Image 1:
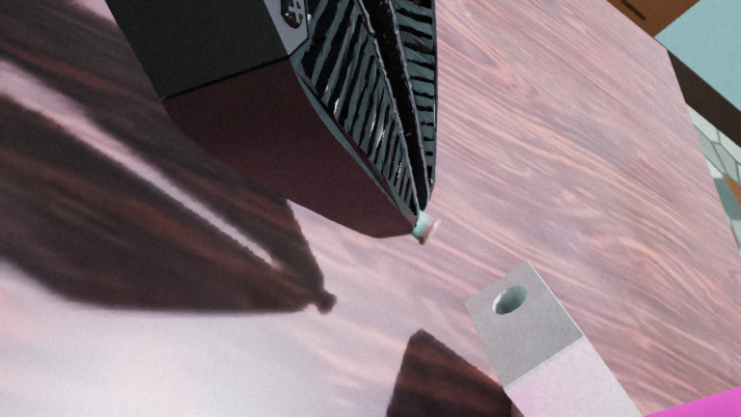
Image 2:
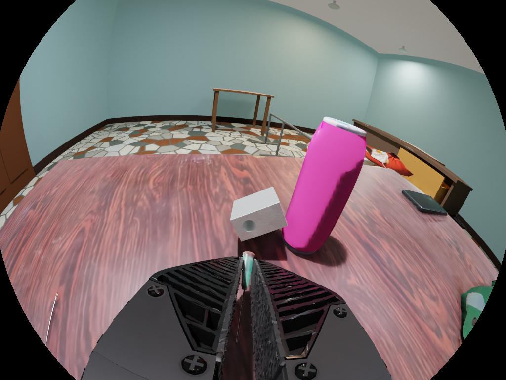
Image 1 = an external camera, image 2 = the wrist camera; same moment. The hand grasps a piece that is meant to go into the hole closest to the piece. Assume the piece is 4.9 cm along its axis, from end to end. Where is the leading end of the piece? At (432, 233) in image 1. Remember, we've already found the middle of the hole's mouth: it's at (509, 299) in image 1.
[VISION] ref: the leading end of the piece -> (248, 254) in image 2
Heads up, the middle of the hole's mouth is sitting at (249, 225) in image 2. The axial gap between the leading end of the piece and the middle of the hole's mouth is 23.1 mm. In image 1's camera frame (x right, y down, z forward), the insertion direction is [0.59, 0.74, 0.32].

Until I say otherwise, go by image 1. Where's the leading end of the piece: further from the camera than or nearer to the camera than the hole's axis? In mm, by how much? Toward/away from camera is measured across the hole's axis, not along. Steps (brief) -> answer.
Image 1: leading end at (432, 233), hole at (509, 299)
Image 2: leading end at (248, 254), hole at (249, 225)
Let g be the gap along the axis, d the offset away from image 1's camera, and s the offset to the right in image 1
s ≈ -4.7 mm
In image 1 it looks 20.8 mm out along the axis: 0.84 g + 0.54 d + 0.01 s = 20.8
In image 2 it looks -0.4 mm across the axis (right is positive): -0.9 d - 0.43 s = -0.4
Solving: g = 23.1 mm, d = 2.7 mm
=> Further, 2.7 mm

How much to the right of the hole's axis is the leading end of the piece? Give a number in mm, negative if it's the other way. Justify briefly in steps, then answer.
Leading end at (432, 233), hole at (509, 299)
Gap along the axis ≈ 23.1 mm
Pushed straight in, it lands at (488, 306)
Its miss has a component of 20.7 px to the left
Scale that way ≈ 4.42 px/mm
Offset = 20.7 / 4.42 = 4.7 mm
=> -4.7

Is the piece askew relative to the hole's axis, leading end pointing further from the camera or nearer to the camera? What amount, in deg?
Nearer, 18°

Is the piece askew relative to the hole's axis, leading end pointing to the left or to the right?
Right
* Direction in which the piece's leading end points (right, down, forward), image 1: [0.83, 0.55, -0.01]
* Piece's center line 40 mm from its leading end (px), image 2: (239, 325)
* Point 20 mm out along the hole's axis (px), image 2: (249, 243)
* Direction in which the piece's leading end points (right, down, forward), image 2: [0.10, -0.68, 0.73]
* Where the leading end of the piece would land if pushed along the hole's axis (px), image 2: (248, 232)
